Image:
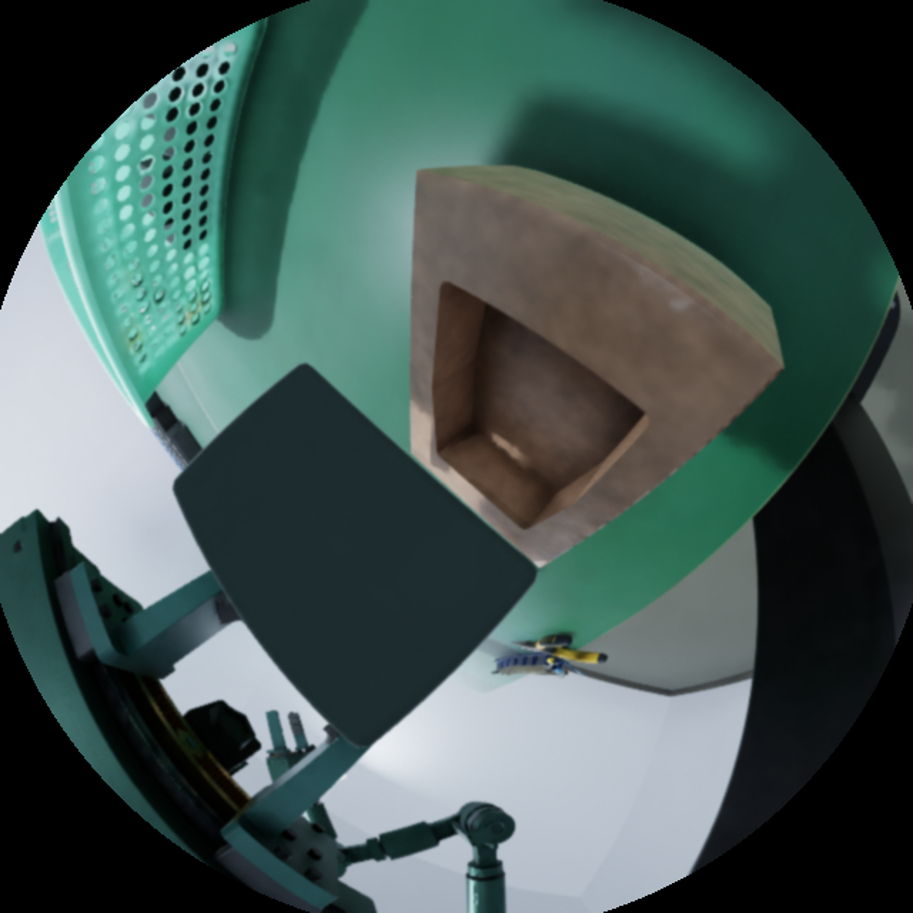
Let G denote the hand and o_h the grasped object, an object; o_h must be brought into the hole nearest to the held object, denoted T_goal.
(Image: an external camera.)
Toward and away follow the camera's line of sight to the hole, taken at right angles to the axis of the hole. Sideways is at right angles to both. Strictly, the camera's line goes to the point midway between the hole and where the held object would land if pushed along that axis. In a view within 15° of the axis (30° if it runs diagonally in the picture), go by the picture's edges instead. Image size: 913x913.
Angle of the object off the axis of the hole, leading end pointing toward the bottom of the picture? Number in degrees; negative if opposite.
-3
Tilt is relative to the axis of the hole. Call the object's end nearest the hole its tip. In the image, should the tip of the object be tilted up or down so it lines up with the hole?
down
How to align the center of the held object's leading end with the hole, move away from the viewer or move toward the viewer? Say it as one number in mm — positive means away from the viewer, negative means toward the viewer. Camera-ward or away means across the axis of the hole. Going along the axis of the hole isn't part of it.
1
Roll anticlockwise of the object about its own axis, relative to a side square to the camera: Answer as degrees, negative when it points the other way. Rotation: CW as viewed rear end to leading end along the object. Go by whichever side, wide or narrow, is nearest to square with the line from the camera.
14
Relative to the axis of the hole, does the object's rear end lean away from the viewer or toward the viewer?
away
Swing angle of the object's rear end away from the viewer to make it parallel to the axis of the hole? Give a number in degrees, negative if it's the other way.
-7
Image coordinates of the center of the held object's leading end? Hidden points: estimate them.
(419, 511)
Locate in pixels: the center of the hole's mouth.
(500, 437)
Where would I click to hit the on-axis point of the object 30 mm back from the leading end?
(319, 610)
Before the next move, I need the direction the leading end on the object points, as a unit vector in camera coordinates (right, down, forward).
[0.68, -0.66, 0.33]
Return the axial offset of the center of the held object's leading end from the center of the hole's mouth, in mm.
28 mm
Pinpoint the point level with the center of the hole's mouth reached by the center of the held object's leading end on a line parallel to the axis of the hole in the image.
(502, 436)
